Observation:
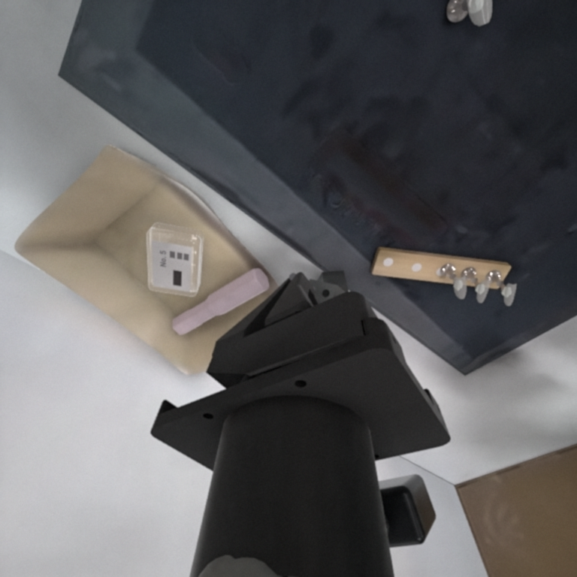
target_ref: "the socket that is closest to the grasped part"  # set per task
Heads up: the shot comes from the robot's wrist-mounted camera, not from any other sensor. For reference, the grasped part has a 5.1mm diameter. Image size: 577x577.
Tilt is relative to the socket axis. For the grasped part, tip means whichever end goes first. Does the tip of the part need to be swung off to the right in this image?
No.
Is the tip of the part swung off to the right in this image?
Yes.
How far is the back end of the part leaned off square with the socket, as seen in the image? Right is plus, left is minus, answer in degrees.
-5°
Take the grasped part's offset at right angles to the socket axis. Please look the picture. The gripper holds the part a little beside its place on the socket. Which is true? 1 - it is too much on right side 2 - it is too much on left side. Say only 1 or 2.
2
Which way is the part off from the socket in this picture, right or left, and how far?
Left, 6.5 mm
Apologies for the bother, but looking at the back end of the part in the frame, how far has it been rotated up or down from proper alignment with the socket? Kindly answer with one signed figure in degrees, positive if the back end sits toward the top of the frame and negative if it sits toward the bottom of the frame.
+4°
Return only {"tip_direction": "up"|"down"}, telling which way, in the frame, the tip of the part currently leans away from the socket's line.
{"tip_direction": "down"}
